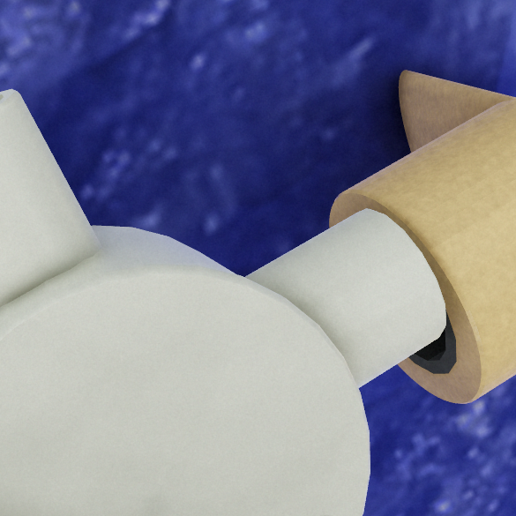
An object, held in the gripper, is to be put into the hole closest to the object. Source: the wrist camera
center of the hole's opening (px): [399, 300]
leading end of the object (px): [400, 272]
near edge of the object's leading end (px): [425, 256]
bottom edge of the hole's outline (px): [437, 361]
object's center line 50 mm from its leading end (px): [141, 428]
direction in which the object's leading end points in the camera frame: [0.85, -0.50, 0.14]
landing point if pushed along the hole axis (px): [415, 263]
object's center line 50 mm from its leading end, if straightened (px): [141, 427]
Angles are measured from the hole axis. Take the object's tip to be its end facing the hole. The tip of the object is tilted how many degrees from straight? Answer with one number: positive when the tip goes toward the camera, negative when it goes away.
+2°
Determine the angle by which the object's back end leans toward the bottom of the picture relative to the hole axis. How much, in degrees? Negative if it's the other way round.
0
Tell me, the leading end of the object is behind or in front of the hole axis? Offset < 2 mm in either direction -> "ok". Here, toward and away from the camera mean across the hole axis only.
in front
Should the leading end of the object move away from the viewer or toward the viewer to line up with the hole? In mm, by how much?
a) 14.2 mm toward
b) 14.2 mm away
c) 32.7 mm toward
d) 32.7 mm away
b
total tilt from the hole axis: 2 degrees
